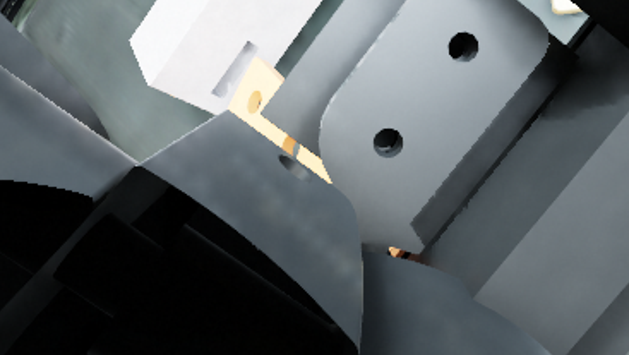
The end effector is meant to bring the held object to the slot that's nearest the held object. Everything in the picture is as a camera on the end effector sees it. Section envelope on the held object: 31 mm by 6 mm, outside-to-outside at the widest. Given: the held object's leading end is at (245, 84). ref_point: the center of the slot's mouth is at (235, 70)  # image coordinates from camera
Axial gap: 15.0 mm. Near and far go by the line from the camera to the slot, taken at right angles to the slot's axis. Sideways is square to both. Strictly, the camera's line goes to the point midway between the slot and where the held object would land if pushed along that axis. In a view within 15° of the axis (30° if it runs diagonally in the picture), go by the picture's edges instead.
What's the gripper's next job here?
Roll the held object 8° clockwise, as seen from its tail end. Then slide it straight in.
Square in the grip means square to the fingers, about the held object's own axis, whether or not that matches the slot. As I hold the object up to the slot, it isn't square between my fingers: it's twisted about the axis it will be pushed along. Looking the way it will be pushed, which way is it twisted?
Counterclockwise
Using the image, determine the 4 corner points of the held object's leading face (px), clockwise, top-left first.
(254, 55), (265, 59), (237, 111), (226, 108)
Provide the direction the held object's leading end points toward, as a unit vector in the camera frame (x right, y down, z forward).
[-0.50, -0.46, 0.73]
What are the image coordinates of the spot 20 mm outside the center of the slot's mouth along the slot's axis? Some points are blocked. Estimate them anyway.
(249, 88)
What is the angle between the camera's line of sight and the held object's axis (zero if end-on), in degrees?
34°
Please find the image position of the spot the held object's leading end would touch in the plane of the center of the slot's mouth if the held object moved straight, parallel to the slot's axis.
(235, 71)
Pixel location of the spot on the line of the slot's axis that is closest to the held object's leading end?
(245, 83)
